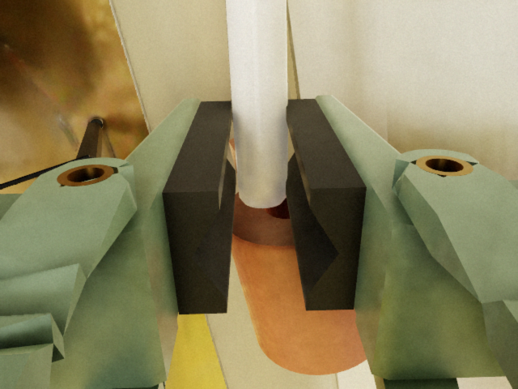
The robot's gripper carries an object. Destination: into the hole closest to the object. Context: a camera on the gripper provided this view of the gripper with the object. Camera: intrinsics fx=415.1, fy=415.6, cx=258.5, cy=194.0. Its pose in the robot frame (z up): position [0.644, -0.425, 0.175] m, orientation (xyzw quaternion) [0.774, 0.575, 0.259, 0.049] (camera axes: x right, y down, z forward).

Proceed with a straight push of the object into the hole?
Not yet. Swing the object's back end 10 degrees left and 5 degrees to the near side, pivoting on its leading end. Move the object 8 mm right. Then slide it straight in.
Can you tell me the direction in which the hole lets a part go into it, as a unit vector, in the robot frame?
[1.00, 0.00, 0.00]
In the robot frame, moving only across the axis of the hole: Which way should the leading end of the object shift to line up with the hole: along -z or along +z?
+z
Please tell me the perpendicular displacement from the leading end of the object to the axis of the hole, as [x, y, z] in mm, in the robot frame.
[0.0, 8.0, 2.6]
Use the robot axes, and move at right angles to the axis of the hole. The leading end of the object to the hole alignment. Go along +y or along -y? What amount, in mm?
+y, 8 mm
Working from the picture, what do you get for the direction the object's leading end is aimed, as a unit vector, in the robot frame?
[0.98, -0.19, 0.03]
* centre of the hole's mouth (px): (297, 200)
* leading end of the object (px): (263, 200)
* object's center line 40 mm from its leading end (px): (257, 30)
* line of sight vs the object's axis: 66 degrees
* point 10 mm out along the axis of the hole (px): (290, 165)
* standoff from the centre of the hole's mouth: 2 mm
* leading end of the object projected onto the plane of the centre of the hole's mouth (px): (265, 207)
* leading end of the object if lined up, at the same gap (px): (296, 193)
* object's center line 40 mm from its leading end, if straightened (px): (225, 35)
